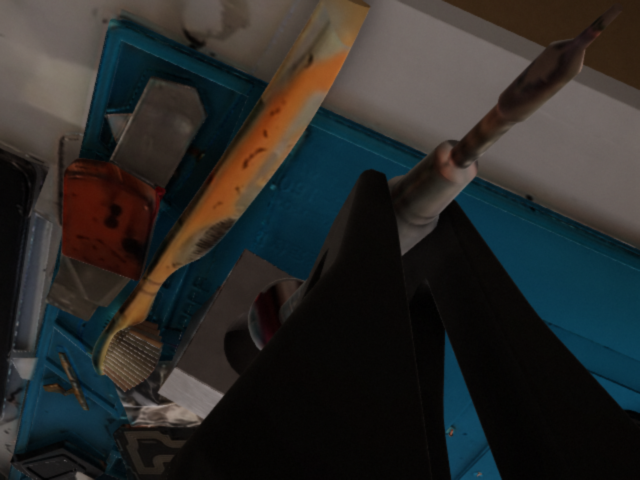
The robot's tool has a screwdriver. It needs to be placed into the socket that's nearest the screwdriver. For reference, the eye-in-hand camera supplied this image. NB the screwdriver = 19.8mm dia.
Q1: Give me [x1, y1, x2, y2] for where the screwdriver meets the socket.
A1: [180, 270, 370, 460]
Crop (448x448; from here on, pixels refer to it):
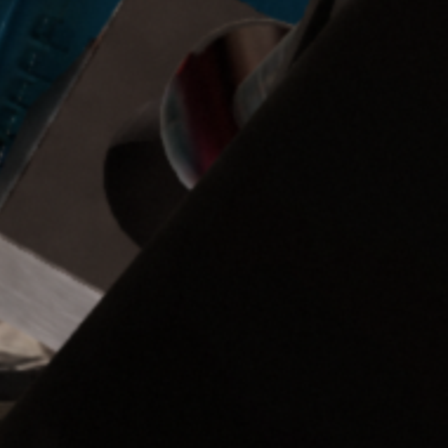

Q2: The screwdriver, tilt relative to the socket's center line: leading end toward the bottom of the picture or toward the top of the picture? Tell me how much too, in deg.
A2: Down, 1 degree

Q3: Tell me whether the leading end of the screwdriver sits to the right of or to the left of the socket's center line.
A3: Left

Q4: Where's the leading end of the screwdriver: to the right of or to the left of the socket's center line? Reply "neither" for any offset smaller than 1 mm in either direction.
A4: Left

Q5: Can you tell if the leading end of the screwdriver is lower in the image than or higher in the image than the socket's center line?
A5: Lower

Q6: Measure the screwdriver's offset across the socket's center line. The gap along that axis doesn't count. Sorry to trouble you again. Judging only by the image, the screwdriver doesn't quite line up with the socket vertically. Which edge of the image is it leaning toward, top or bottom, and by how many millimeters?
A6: Bottom, 5.2 mm

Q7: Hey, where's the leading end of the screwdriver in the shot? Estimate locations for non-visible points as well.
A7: (251, 126)

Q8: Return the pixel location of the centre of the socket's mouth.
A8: (189, 177)

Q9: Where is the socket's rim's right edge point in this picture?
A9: (273, 182)

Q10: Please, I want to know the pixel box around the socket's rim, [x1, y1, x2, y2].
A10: [103, 92, 273, 264]

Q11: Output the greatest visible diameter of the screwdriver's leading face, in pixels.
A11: 191 px

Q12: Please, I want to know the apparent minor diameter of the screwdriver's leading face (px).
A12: 179 px

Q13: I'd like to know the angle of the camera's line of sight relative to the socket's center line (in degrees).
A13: 17 degrees

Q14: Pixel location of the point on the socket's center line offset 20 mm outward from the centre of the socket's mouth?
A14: (225, 145)

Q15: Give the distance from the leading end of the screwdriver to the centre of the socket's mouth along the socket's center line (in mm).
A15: 52.1 mm

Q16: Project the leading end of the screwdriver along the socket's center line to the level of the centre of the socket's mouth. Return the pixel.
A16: (151, 214)

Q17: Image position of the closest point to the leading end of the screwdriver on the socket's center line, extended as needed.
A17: (296, 81)
